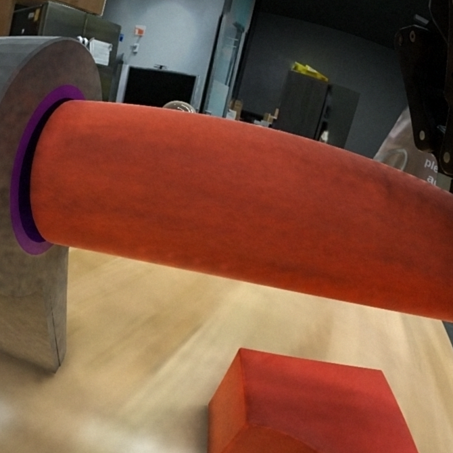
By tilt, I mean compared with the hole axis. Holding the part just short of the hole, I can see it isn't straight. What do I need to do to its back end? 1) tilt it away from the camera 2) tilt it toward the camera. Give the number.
1

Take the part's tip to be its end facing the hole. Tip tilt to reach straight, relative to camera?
2.3° toward the camera.

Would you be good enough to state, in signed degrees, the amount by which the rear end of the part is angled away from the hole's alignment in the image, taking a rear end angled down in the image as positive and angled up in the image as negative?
-4.1°
